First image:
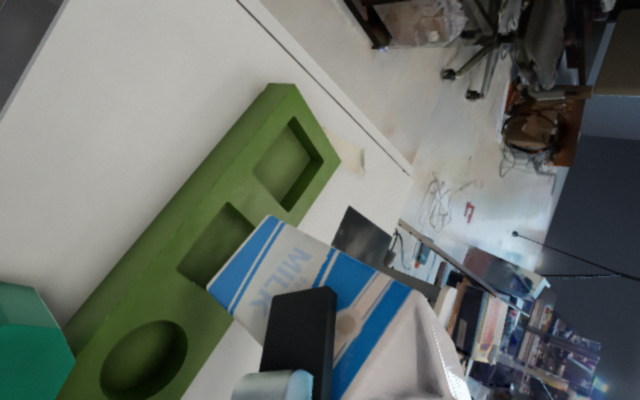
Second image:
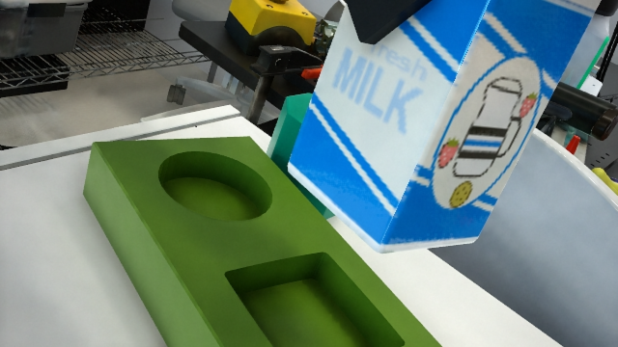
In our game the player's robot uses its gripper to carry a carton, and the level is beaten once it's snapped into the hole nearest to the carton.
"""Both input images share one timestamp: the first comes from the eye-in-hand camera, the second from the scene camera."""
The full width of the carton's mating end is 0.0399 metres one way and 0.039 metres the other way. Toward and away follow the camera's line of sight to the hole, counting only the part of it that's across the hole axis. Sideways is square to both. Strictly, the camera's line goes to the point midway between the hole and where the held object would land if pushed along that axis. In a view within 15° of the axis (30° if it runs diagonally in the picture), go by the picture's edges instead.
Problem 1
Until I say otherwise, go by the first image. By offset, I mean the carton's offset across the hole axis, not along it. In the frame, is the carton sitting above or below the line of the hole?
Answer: Above
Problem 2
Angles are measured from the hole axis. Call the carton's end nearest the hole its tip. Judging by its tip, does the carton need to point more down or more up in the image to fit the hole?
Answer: down
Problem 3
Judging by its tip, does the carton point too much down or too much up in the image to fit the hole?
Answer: up
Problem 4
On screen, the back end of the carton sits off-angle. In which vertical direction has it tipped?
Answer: Down
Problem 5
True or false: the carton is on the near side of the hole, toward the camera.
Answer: True
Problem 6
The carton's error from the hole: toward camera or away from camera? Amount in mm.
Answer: Toward camera, 6.9 mm.
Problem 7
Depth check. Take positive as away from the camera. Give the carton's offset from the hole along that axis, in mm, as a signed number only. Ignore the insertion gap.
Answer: -6.9
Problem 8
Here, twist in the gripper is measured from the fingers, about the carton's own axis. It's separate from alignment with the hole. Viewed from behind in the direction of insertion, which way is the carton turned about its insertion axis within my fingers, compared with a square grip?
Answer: Clockwise
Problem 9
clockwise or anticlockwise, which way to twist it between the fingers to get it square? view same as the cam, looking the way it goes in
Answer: anticlockwise
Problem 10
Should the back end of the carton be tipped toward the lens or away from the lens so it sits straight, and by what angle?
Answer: Away from the lens, 5°
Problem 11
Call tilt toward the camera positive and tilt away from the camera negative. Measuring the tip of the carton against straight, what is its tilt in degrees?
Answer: -5°
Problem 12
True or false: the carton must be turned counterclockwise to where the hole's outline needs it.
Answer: True
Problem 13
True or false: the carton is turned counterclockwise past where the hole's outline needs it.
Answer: False
